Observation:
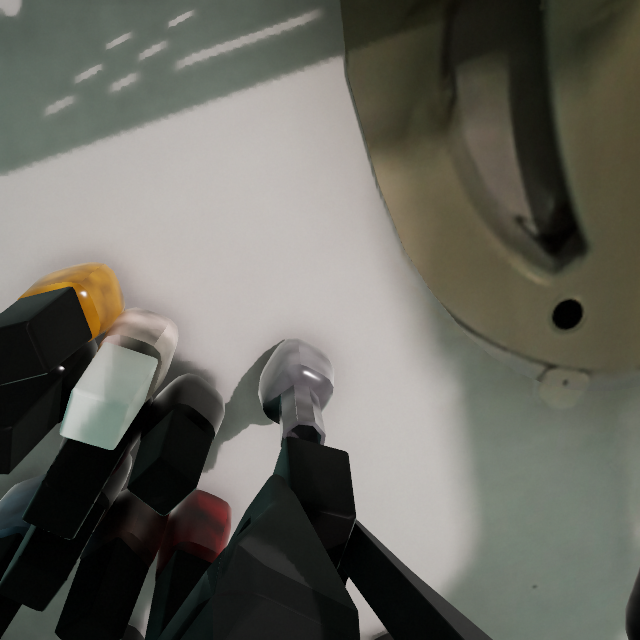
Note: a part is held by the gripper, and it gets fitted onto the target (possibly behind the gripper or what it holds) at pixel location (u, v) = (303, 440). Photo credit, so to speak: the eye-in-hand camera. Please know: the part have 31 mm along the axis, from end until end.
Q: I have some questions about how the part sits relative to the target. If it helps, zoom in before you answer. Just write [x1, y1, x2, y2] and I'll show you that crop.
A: [220, 390, 420, 590]
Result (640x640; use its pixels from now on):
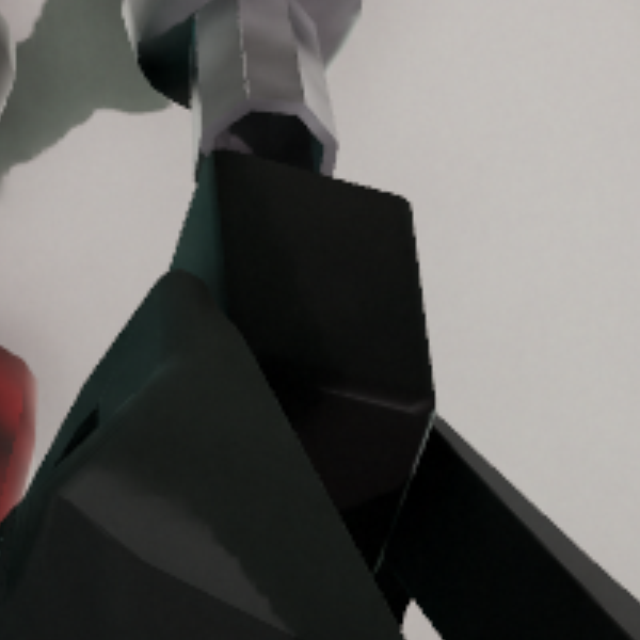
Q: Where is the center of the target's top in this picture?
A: (266, 162)
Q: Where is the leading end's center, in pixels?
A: (281, 268)
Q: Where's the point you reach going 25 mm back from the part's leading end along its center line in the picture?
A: (298, 428)
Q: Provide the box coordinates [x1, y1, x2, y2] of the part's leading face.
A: [146, 144, 416, 387]
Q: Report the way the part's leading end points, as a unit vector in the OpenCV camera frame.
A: [-0.07, -0.22, 0.97]
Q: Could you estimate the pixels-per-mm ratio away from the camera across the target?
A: 8.7
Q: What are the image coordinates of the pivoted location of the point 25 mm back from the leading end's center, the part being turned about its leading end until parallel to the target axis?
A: (303, 450)
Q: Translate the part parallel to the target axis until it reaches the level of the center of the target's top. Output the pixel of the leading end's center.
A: (267, 157)
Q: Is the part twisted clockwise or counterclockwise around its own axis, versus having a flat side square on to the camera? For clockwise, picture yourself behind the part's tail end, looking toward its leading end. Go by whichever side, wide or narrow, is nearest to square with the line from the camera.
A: Clockwise
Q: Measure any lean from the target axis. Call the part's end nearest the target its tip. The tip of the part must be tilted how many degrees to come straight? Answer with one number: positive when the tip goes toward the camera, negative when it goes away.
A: +5°
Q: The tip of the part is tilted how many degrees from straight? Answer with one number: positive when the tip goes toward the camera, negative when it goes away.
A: -5°
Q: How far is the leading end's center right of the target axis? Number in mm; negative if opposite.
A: 0
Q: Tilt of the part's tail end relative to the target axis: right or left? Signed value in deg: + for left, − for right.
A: 0
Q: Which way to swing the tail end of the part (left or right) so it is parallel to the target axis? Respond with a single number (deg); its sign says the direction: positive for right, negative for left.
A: 0
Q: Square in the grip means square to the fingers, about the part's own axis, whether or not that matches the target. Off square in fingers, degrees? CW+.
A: -15°
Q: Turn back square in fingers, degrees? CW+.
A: +15°
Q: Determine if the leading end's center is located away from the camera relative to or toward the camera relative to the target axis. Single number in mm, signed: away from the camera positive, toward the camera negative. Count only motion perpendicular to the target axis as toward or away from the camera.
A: 0
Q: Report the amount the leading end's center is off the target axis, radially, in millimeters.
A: 1 mm
